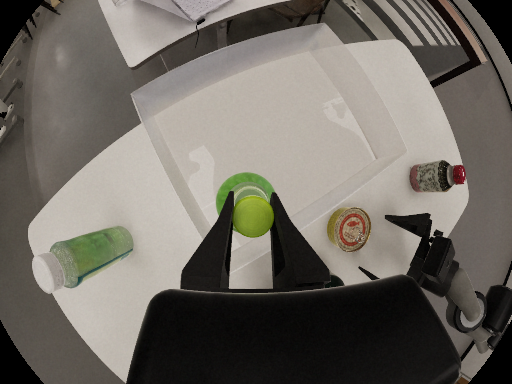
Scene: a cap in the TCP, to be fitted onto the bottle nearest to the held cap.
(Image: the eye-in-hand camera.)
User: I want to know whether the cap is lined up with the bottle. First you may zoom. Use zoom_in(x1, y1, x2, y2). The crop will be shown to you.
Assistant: zoom_in(190, 160, 290, 260)
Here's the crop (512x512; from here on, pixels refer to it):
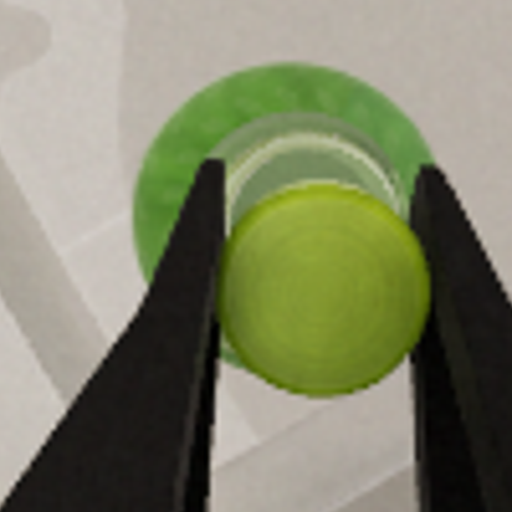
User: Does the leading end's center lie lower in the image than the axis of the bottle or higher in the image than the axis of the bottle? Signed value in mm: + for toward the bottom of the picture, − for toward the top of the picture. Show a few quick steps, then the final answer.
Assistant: Leading end at (319, 283), bottle at (314, 232)
Gap along the axis ≈ 3.5 mm
Pushed straight on, it lands at (317, 281)
Its miss has a component of 48.9 px toward the bottom of the picture
Scale that way ≈ 6.68 px/mm
Offset = 48.9 / 6.68 = 7.3 mm
Final answer: 7.3
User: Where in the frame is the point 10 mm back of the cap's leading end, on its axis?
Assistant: (322, 292)
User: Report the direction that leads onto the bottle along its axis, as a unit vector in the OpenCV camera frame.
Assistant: [-0.12, 0.02, 0.99]
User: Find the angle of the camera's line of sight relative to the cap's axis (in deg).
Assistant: 8°
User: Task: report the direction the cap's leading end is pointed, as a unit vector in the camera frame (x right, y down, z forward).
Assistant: [-0.06, -0.01, 1.00]
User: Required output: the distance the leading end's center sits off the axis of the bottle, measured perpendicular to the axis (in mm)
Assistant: 7.3 mm
